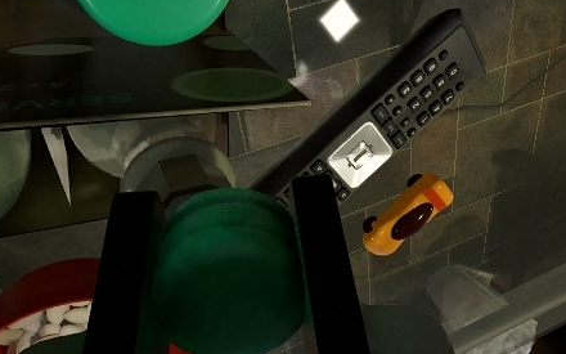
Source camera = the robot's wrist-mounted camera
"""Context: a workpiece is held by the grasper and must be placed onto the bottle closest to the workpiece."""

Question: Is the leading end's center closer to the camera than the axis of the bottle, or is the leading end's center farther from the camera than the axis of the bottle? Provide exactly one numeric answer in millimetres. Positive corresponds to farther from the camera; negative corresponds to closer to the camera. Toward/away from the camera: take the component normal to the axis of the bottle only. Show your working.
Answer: Leading end at (231, 245), bottle at (196, 228)
Gap along the axis ≈ 10.9 mm
Pushed straight on, it lands at (215, 213)
Its miss has a component of 5.2 px closer to the camera
Scale that way ≈ 3.91 px/mm
Offset = 5.2 / 3.91 = 1.3 mm
=> -1.3

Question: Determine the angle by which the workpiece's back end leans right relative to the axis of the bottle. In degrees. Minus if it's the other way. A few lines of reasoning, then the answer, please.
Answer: Leading end at (231, 245)
10 mm back along its center line: (232, 281)
If it were straight, that would be at (248, 279)
The difference has a component of 15.5 px left
At about 5.96 px/mm, that's 15.5 / 5.96 = 2.6 mm
Its back end leans asin(2.6 / 10) = 15° that way, so its leading end points right
=> -15
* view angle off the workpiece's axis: 37°
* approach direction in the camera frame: [-0.37, -0.49, 0.79]
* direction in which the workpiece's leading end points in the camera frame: [-0.10, -0.50, 0.86]
